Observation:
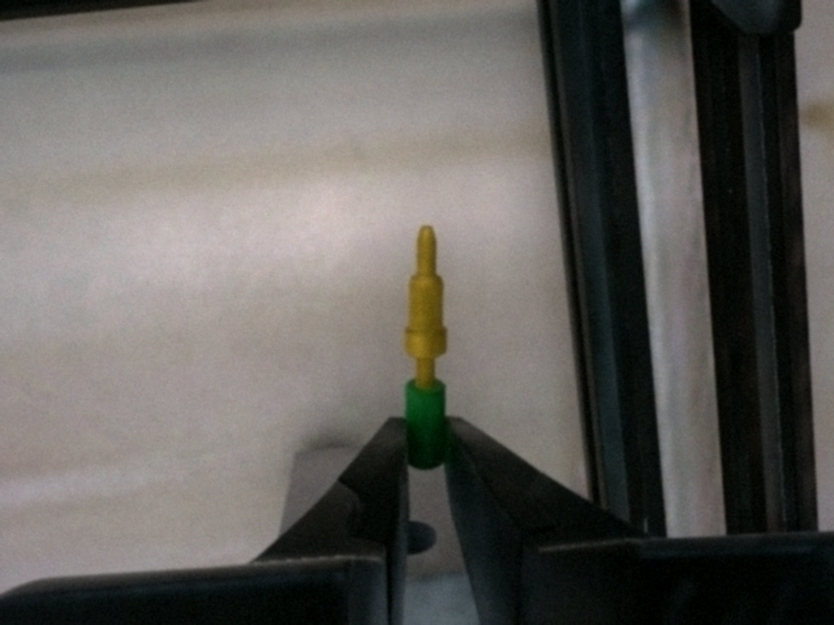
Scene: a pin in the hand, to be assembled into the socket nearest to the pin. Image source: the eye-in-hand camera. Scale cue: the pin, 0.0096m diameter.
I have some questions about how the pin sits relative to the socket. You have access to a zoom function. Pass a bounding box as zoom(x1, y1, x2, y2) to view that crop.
zoom(250, 285, 590, 625)
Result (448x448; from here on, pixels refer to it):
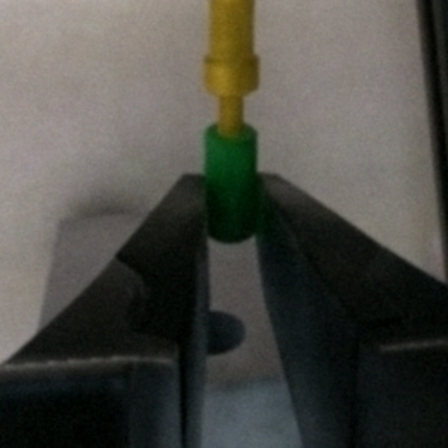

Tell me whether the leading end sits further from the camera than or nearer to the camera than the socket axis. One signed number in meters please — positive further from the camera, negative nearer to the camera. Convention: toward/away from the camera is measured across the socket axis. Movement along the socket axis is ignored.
0.0033

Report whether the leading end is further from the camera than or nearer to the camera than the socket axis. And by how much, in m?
further, 0.0033 m

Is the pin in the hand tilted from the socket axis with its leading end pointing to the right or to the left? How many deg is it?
left, 1°

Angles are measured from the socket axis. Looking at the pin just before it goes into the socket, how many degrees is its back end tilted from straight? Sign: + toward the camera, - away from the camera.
+12°
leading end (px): (229, 229)
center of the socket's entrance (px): (208, 331)
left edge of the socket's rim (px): (169, 332)
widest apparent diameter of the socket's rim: 77 px
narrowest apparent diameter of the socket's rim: 45 px
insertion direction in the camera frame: [0.01, 1.00, 0.09]
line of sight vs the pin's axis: 55°
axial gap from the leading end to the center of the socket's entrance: 0.0176 m
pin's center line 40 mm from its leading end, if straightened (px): (227, 12)
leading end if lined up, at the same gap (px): (206, 237)
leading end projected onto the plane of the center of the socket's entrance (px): (231, 320)
